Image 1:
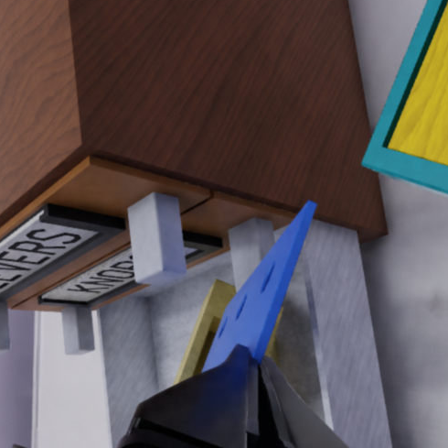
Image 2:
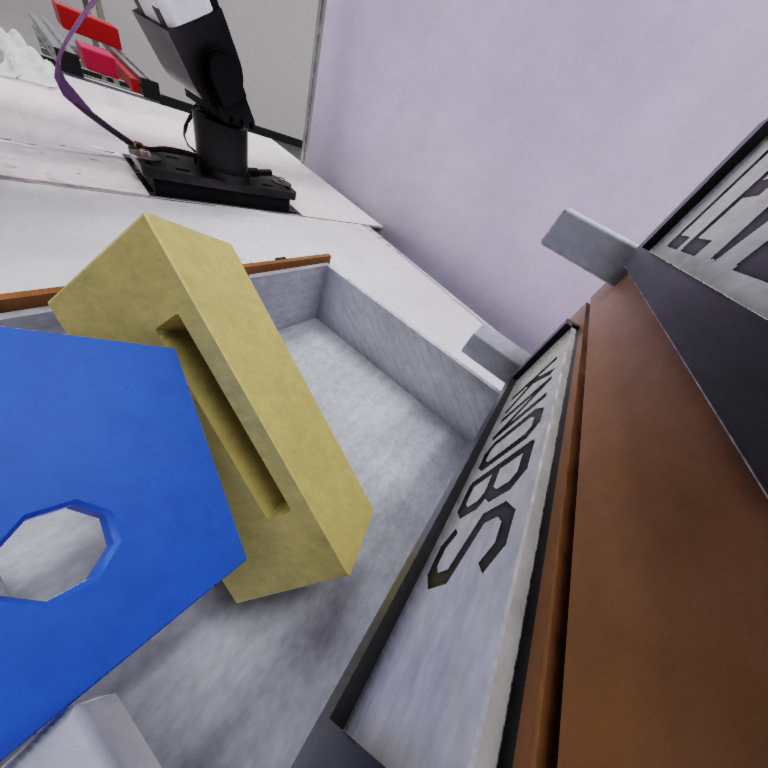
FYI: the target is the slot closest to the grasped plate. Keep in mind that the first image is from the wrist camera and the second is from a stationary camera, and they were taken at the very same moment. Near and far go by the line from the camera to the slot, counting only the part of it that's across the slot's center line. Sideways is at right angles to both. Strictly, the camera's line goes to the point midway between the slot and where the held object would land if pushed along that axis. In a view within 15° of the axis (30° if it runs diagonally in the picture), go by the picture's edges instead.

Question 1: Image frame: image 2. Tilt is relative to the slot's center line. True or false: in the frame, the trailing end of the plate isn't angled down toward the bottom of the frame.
True
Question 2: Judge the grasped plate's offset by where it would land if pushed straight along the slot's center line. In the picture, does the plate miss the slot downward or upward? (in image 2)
It misses downward in the picture.
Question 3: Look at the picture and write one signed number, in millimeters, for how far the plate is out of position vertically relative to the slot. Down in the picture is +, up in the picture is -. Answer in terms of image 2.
+4.0 mm
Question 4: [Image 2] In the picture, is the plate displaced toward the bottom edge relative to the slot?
Yes
